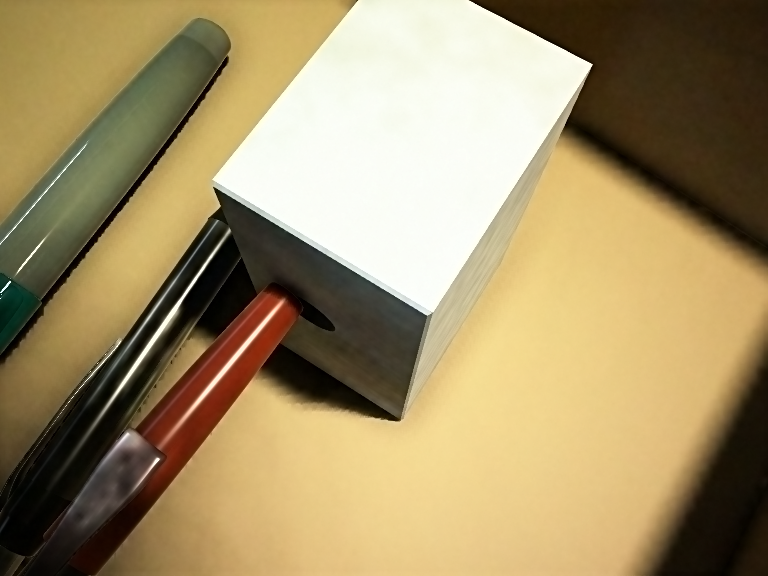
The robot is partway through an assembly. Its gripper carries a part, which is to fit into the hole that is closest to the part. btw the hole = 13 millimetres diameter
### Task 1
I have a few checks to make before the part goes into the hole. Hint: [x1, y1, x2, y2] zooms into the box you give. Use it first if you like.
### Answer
[160, 180, 410, 430]
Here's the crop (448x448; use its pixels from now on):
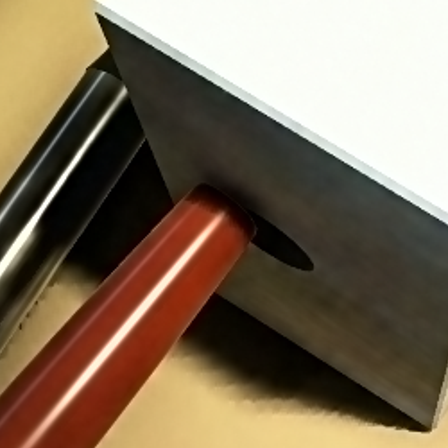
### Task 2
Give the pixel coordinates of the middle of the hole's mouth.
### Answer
(263, 235)
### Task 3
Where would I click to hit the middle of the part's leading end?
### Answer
(230, 204)
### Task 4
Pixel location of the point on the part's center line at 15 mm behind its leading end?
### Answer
(133, 320)
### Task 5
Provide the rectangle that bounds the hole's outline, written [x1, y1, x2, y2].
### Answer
[212, 197, 314, 271]
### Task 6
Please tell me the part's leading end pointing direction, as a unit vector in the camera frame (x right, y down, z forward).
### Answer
[0.60, -0.76, 0.27]
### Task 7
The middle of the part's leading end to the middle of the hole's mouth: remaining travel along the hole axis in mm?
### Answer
1 mm
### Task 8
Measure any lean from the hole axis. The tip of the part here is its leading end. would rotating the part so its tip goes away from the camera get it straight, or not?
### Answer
yes
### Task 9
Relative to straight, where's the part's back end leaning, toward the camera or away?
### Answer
It's leaning away from the camera.
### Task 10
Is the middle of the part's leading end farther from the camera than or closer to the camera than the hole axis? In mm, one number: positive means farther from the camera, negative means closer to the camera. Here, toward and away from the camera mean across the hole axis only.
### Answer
-6
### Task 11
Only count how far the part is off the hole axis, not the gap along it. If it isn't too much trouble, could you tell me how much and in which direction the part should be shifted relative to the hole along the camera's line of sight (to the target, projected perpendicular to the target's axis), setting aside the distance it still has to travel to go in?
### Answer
6 mm away from the camera
